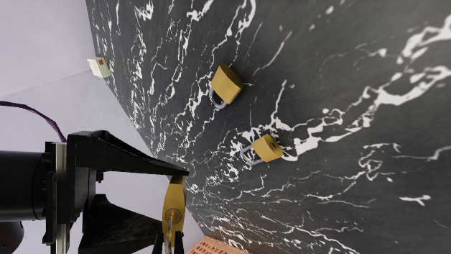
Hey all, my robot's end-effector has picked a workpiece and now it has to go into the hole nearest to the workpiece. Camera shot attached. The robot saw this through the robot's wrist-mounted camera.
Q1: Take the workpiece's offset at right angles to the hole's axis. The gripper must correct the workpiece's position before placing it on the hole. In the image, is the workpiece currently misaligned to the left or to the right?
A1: To the left

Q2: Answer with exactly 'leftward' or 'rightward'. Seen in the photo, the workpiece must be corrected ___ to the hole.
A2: rightward

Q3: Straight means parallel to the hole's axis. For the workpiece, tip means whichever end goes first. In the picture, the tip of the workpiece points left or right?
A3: left

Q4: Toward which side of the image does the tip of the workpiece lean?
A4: Left

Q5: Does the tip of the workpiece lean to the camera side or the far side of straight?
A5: It leans to the camera side, by 5°.
